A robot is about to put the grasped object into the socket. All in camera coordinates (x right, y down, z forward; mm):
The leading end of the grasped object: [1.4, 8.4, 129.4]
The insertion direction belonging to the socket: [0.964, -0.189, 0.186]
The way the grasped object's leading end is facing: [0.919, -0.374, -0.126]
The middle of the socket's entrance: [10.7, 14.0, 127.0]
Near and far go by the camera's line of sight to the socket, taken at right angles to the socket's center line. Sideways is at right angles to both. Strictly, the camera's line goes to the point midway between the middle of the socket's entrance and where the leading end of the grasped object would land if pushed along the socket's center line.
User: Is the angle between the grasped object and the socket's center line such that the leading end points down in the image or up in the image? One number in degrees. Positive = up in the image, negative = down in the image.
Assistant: +9
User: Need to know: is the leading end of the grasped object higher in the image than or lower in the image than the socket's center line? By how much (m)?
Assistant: 0.0076 m higher
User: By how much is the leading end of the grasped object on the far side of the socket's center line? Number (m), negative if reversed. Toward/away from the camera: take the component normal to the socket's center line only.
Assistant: +0.0031
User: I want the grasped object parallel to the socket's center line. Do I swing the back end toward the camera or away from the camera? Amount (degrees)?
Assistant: 19 deg toward
